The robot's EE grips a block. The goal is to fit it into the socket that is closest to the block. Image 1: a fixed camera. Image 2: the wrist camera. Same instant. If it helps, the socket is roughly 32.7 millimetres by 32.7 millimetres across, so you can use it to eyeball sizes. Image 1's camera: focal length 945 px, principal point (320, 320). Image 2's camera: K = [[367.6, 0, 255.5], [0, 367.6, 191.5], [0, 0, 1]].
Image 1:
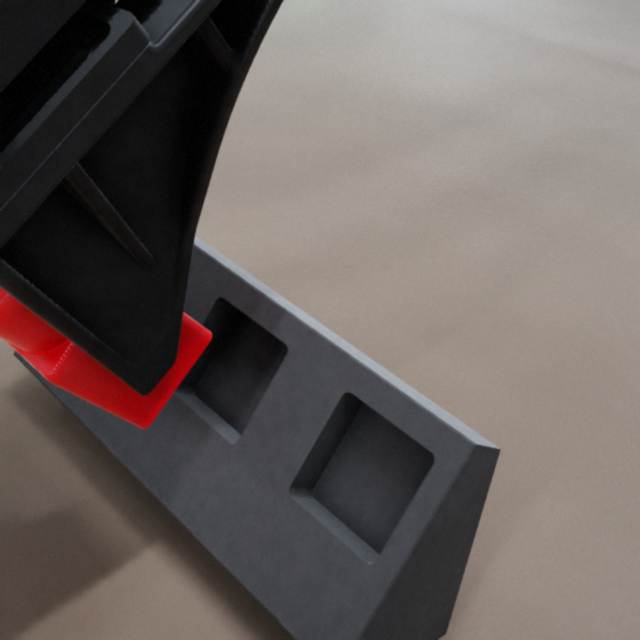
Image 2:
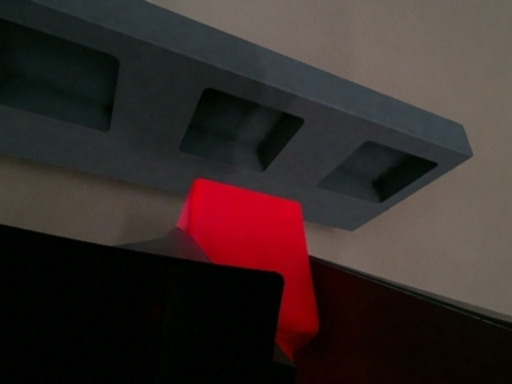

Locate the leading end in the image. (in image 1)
(148, 357)
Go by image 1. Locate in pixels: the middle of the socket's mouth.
(226, 368)
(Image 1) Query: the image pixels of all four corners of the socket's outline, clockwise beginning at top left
(219, 294), (290, 347), (234, 447), (168, 388)
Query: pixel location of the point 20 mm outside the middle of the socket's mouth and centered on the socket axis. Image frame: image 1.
(179, 357)
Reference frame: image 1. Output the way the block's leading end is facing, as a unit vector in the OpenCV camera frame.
[0.47, 0.40, 0.79]
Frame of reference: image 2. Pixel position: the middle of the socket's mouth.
(238, 136)
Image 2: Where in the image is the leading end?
(232, 224)
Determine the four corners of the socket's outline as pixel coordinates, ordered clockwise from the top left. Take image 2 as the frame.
(205, 85), (307, 119), (262, 173), (177, 150)
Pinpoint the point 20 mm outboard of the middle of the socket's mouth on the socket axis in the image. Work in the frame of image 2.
(235, 188)
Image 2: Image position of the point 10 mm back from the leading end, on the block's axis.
(232, 253)
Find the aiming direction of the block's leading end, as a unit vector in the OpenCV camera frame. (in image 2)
[-0.04, -0.72, 0.69]
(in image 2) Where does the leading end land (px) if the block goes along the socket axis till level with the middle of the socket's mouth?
(237, 139)
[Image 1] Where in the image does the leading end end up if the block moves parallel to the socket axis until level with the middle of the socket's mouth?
(224, 374)
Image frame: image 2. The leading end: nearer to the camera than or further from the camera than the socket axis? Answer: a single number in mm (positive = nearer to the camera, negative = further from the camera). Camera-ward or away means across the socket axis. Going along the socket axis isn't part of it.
-1.8
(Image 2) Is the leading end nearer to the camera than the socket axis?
no
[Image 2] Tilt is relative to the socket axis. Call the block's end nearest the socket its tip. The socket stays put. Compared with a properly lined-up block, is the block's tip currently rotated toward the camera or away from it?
The tip is rotated 13° away from the camera.
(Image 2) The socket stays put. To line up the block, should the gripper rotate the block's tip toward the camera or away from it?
Rotate the tip 13° toward the camera.
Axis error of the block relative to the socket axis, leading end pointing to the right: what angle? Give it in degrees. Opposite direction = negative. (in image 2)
-2
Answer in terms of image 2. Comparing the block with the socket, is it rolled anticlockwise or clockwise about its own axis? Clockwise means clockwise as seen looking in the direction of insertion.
anticlockwise
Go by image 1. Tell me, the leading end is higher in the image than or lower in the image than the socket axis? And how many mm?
lower, 1.8 mm
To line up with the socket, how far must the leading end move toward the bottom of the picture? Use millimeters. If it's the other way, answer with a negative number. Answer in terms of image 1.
-1.8
